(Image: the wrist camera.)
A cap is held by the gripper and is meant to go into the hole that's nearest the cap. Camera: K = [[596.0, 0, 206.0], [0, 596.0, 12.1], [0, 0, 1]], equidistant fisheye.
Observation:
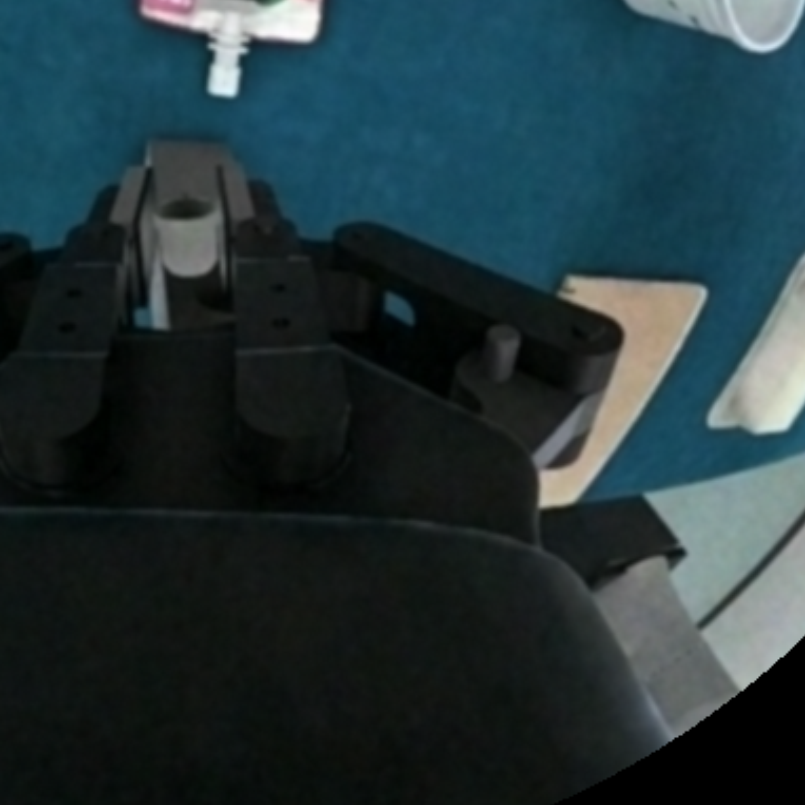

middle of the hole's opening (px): (231, 292)
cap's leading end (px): (190, 265)
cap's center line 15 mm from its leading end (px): (186, 214)
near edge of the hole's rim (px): (230, 314)
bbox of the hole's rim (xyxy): [192, 273, 270, 314]
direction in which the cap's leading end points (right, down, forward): [0.06, 1.00, 0.05]
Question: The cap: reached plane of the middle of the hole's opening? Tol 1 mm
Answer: no
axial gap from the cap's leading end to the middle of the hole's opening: 4.7 mm
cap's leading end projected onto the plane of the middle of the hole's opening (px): (189, 280)
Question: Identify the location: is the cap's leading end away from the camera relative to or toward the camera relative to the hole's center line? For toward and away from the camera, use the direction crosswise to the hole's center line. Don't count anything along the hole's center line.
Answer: away
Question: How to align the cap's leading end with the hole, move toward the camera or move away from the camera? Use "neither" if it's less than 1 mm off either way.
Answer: toward
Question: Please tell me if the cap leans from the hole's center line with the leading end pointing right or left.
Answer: right
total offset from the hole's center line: 12.1 mm
